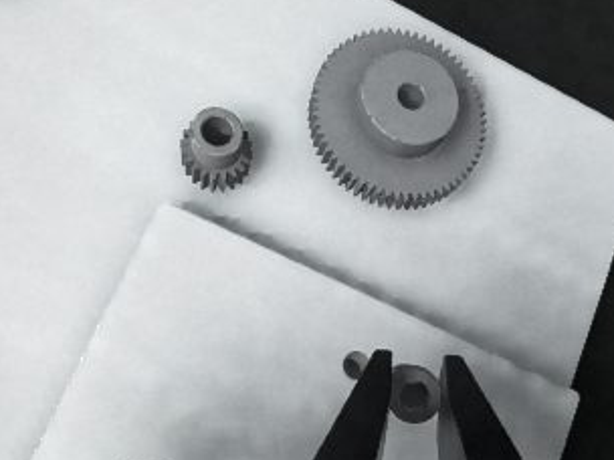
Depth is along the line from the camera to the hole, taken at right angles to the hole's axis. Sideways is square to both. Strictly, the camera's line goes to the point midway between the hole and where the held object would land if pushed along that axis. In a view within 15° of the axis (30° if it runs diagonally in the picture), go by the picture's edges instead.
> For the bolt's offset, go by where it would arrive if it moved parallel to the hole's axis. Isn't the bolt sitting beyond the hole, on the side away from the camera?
Yes
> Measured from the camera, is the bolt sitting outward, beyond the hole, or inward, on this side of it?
Outward
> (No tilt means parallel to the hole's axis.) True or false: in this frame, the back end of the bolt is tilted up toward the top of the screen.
False
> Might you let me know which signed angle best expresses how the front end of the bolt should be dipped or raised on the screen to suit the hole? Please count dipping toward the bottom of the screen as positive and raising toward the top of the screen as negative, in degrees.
+9.1°
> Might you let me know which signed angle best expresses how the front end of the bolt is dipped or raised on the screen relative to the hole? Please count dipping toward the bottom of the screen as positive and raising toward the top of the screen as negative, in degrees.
-9.1°
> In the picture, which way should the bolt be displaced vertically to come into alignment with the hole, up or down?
Up
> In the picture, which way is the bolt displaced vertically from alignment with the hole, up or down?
Down
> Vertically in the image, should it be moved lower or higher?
Higher
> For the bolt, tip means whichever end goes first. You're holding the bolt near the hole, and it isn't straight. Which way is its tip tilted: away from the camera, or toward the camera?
away
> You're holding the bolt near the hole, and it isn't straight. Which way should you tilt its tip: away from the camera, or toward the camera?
toward
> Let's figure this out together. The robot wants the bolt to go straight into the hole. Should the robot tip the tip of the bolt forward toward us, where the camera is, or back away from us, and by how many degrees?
Forward toward us, 17.7 degrees.
